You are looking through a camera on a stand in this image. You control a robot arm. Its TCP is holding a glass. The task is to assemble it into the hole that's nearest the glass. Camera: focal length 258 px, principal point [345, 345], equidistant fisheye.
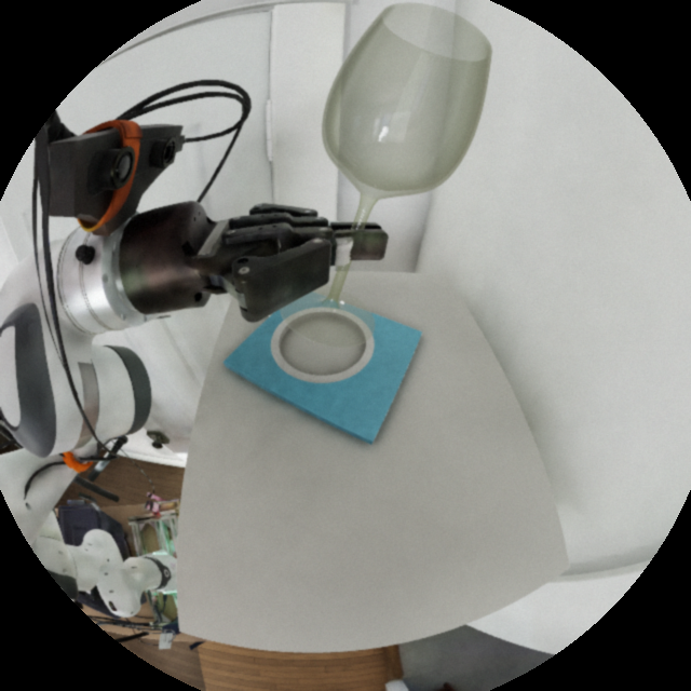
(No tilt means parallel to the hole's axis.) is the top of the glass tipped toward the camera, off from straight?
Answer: no
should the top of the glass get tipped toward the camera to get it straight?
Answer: yes
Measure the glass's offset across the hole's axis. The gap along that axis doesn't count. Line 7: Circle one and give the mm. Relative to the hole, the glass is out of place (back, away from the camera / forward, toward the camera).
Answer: Forward, toward the camera, 8.3 mm
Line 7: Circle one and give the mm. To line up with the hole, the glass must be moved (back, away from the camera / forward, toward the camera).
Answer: Back, away from the camera, 8.3 mm
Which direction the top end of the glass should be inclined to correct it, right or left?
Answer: It should be inclined to the left.
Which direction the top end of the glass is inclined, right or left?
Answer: It is inclined to the right.
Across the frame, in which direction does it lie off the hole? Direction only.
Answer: right
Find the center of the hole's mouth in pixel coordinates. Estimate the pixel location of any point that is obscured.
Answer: [322, 339]
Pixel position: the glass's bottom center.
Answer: [328, 312]
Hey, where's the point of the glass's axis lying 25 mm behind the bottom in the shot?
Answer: [336, 288]
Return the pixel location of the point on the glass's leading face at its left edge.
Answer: [279, 303]
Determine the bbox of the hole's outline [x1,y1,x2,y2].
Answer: [279, 311, 365, 375]
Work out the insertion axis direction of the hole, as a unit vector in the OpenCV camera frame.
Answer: [-0.05, 0.68, 0.73]
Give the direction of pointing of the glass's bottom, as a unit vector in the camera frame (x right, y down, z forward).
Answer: [-0.30, 0.68, 0.67]
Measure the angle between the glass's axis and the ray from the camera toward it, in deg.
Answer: 54
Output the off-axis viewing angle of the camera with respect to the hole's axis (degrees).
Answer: 44
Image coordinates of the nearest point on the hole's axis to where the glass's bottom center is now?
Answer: [321, 306]
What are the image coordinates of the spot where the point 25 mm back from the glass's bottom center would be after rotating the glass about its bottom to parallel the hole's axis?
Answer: [328, 288]
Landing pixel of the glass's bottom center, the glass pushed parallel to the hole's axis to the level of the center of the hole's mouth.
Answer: [327, 346]
